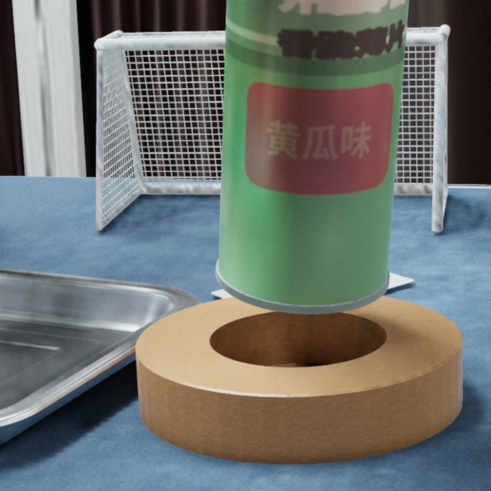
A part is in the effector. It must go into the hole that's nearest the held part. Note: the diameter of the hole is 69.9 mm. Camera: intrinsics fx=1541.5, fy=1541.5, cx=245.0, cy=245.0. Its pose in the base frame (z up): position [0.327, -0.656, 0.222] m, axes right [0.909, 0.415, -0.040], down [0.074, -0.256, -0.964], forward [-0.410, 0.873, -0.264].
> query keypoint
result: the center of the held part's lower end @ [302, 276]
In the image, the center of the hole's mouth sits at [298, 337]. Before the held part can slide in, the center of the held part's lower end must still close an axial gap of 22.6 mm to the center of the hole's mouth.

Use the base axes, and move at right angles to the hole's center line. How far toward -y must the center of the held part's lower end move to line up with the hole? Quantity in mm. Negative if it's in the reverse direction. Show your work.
Move to the right ≈ -2.5 mm, along [0.92, 0.39, 0.00]
Move further from the camera ≈ -7.5 mm, along [-0.39, 0.92, 0.00]
y: -2.5 × 0.39 + -7.5 × 0.92 = -7.9 mm
=> 7.9

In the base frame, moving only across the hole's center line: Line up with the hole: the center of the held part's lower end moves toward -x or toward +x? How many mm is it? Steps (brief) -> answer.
Move to the right ≈ -2.5 mm, along [0.92, 0.39, 0.00]
Move further from the camera ≈ -7.5 mm, along [-0.39, 0.92, 0.00]
x: -2.5 × 0.92 + -7.5 × -0.39 = 0.6 mm
=> +x, 0.6 mm

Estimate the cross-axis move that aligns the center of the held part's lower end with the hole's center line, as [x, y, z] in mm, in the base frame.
[0.7, -7.9, 0.0]

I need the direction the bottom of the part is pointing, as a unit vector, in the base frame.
[-0.13, 0.10, -0.99]

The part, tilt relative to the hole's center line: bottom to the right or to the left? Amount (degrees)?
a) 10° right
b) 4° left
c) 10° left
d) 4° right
b

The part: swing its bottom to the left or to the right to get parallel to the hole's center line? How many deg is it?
right, 4°

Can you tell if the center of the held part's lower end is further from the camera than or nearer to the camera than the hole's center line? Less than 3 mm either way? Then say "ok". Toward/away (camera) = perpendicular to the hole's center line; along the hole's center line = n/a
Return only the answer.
further

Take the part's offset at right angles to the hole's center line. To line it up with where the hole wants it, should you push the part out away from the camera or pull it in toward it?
Pull in

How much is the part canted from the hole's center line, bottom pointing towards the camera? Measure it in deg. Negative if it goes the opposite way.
-8

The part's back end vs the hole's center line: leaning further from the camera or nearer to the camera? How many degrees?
nearer, 8°

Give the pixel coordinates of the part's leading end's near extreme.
[302, 314]

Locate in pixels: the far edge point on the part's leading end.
[302, 242]

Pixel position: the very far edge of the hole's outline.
[297, 310]

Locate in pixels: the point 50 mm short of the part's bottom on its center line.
[308, 157]

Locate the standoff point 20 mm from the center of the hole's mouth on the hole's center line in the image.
[296, 288]

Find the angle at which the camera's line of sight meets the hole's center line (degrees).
71°

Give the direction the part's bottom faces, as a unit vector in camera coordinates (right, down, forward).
[-0.04, 0.92, 0.40]

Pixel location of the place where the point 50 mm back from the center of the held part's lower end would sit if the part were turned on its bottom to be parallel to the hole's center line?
[298, 152]

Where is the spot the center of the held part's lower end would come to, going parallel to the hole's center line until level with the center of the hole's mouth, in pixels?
[304, 330]

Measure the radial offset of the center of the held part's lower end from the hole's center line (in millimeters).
7.9 mm
